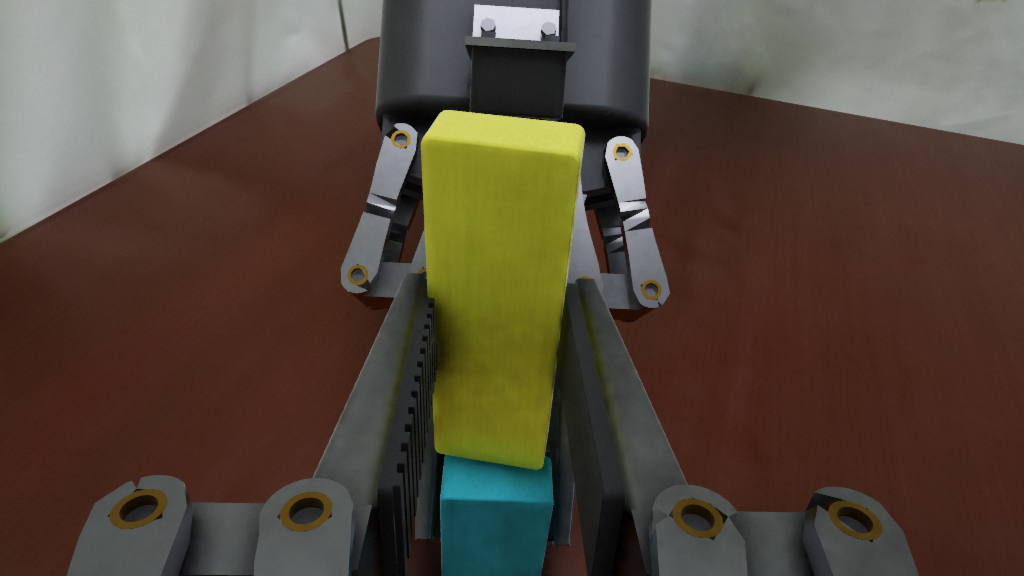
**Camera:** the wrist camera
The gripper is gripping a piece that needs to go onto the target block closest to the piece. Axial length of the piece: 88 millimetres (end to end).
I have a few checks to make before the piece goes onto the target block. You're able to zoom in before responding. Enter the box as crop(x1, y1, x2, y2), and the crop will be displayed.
crop(280, 66, 790, 576)
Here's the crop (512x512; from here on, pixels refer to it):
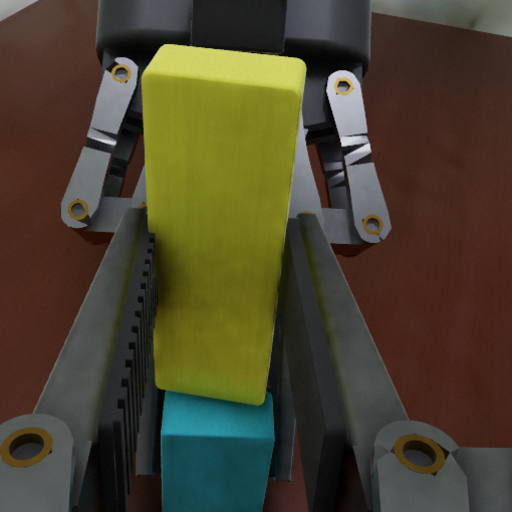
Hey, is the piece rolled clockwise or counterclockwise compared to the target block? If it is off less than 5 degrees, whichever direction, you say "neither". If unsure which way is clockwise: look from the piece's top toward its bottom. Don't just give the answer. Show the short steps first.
Across its bottom, its midline runs from (161, 369) to (266, 387)
Matched to the target block, that would run from (160, 377) to (266, 379)
So it's rolled about 10° clockwise
Final answer: clockwise
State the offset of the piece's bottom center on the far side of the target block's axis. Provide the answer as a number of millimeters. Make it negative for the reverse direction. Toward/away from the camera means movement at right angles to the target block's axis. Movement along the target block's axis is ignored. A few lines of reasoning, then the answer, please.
Bottom at (213, 378), target block at (218, 411)
Gap along the axis ≈ 0.7 mm
Pushed straight on, it lands at (213, 380)
Its miss has a component of 30.9 px to the far side
Scale that way ≈ 3.23 px/mm
Offset = 30.9 / 3.23 = 9.6 mm
Final answer: +9.6
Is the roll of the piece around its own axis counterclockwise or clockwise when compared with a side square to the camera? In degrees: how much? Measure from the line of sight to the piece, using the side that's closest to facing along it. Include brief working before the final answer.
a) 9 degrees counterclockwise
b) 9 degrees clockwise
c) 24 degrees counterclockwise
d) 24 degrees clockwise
Across its bottom, its midline runs from (161, 369) to (266, 387)
Square to the camera, that would run from (160, 376) to (266, 380)
So it's rolled about 9° clockwise
Final answer: b
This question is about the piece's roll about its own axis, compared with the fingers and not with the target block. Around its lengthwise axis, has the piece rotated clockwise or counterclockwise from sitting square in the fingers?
clockwise
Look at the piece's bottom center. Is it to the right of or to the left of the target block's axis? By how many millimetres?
left, 1.8 mm
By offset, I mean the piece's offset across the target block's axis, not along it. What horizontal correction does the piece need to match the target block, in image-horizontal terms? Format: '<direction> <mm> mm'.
right 1.8 mm
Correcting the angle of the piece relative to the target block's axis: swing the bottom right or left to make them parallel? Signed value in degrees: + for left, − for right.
+1
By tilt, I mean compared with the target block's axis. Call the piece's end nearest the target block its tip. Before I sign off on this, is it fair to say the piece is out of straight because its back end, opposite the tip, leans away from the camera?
Yes
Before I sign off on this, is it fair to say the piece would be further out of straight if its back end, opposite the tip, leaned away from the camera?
Yes
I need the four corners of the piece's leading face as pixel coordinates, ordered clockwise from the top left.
(167, 351), (269, 367), (263, 407), (155, 389)
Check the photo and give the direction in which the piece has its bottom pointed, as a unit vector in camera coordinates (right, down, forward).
[-0.05, 0.79, 0.61]
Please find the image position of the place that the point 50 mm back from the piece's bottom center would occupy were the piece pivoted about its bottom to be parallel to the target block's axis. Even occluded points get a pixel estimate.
(221, 234)
